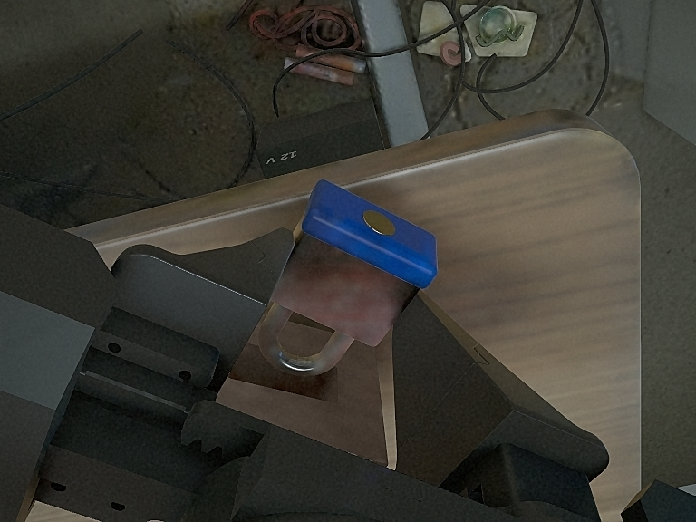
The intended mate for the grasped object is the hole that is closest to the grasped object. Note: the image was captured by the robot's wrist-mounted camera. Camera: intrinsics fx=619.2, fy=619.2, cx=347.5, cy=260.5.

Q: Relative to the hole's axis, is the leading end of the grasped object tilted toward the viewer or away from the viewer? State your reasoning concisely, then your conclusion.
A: If it were straight, the grasped object would be seen about 51° from end-on
It's seen about 46° from end-on
Its tail end leans 51 - 46 = 5° toward the viewer, so its leading end points away from the viewer
Final answer: away
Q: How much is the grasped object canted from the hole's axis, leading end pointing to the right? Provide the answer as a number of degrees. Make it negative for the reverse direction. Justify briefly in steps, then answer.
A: Leading end at [283, 368]
50 mm back along its center line: [347, 271]
If it were straight, that would be at [327, 254]
The difference has a component of 24.5 px to the right
At about 3.15 px/mm, that's 24.5 / 3.15 = 7.8 mm
Its tail end leans asin(7.8 / 50) = 9° that way, so its leading end points to the left
Final answer: -9
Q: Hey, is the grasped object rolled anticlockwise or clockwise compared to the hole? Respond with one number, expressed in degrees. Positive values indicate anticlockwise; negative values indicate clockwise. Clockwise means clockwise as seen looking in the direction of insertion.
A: -5
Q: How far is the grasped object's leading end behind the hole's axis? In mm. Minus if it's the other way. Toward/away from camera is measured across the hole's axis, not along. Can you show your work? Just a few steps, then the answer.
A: Leading end at [283, 368], hole at [284, 371]
Gap along the axis ≈ 4.9 mm
Pushed straight in, it lands at [279, 378]
Its miss has a component of 8.9 px toward the viewer
Scale that way ≈ 1.8 px/mm
Offset = 8.9 / 1.8 = 4.9 mm
Final answer: -4.9
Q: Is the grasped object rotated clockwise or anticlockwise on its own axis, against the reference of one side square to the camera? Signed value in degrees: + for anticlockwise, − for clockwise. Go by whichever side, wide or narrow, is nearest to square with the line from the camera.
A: 14
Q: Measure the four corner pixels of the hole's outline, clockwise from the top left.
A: [232, 339], [337, 365], [338, 404], [224, 377]
